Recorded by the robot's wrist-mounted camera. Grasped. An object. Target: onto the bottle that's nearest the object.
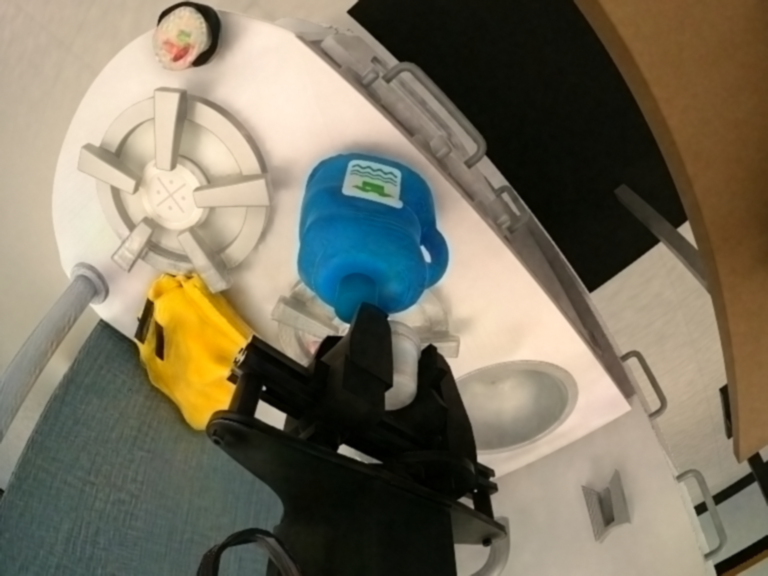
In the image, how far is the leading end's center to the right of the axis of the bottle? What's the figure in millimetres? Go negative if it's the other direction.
12.0

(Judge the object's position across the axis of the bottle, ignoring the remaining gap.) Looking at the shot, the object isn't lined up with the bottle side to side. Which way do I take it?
Left
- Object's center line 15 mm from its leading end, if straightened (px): (386,375)
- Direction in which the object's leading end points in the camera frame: [-0.02, -0.55, 0.83]
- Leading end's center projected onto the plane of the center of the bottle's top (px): (386,339)
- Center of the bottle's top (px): (355,310)

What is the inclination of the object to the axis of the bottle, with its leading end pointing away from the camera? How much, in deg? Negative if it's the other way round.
3

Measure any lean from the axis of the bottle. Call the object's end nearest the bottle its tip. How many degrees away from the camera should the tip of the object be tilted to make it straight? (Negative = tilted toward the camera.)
-3°
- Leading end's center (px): (386,345)
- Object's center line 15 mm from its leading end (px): (387,374)
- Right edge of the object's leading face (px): (419,346)

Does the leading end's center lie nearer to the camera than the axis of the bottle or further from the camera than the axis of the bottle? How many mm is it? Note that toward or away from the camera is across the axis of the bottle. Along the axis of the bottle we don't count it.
13.9 mm further
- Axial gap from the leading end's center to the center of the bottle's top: 3.0 mm
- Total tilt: 3°
